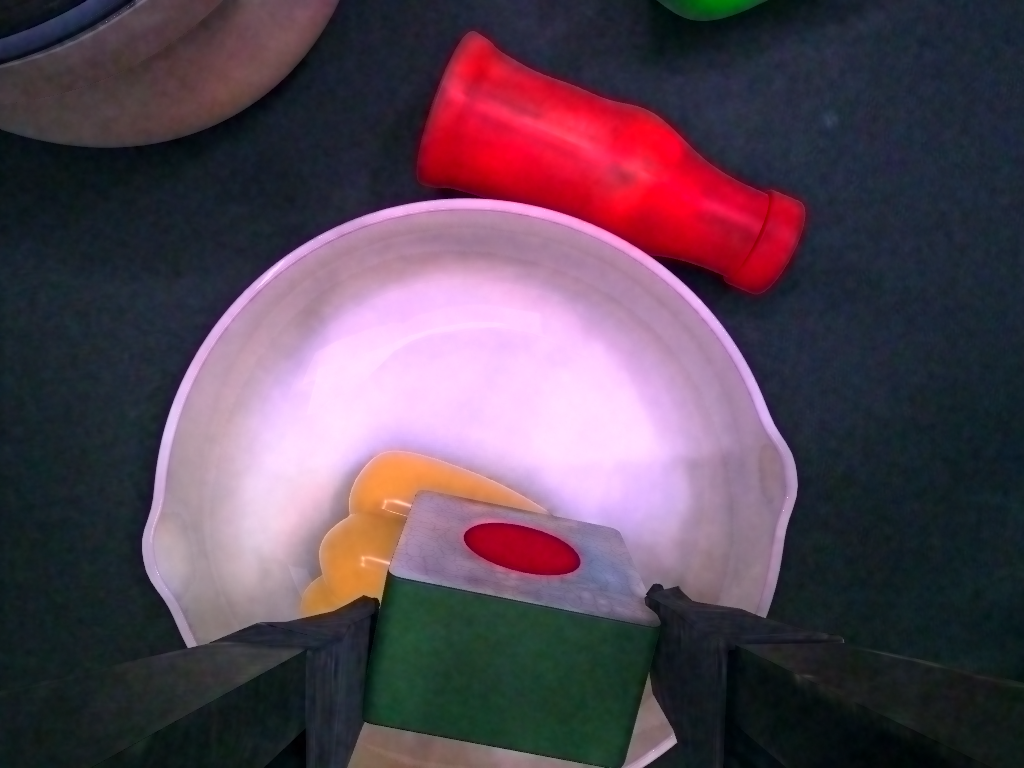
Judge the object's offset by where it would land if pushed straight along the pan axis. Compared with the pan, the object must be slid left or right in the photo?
Left
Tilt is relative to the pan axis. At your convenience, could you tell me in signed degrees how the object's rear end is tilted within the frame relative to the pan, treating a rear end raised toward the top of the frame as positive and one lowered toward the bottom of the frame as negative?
-6°
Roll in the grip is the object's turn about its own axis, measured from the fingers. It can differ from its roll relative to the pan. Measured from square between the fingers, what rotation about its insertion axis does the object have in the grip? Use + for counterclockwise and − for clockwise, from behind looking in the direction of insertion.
-12°
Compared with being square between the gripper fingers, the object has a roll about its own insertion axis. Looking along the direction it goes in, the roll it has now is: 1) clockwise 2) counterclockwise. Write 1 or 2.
1
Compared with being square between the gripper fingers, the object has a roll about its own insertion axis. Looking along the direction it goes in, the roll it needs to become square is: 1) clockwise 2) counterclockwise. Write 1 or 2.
2
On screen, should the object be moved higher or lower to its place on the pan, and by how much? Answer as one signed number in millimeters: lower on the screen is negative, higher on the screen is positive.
+8 mm
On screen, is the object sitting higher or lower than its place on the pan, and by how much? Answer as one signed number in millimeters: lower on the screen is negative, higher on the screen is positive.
-8 mm
